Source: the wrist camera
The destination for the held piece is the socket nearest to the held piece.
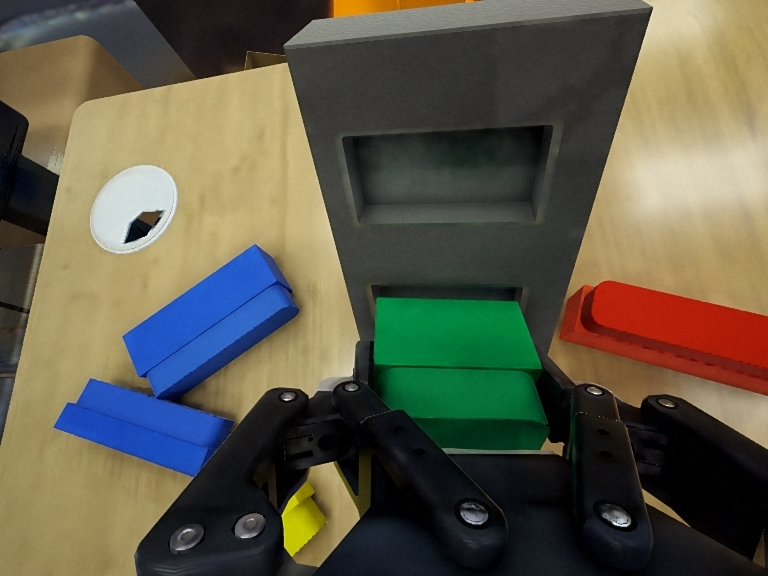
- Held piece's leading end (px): [443, 324]
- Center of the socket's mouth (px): [444, 312]
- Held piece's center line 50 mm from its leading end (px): [457, 419]
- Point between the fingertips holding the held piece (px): [445, 360]
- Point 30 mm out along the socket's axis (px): [442, 365]
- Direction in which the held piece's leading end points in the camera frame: [0.02, -0.63, 0.77]
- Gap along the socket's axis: 7.1 mm
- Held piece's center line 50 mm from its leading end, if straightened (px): [438, 426]
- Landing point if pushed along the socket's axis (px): [443, 312]
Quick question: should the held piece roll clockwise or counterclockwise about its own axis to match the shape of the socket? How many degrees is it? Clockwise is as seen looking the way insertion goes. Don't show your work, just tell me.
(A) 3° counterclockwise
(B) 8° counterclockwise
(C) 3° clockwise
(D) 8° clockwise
B
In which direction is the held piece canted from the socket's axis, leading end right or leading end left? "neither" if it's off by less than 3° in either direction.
Left
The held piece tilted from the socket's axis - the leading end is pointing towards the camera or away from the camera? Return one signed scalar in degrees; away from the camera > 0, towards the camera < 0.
6
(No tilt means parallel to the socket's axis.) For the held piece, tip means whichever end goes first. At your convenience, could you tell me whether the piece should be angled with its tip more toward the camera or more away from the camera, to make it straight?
Toward
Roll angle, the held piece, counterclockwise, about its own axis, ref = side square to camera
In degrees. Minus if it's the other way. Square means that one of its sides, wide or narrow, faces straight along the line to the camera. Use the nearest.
-13
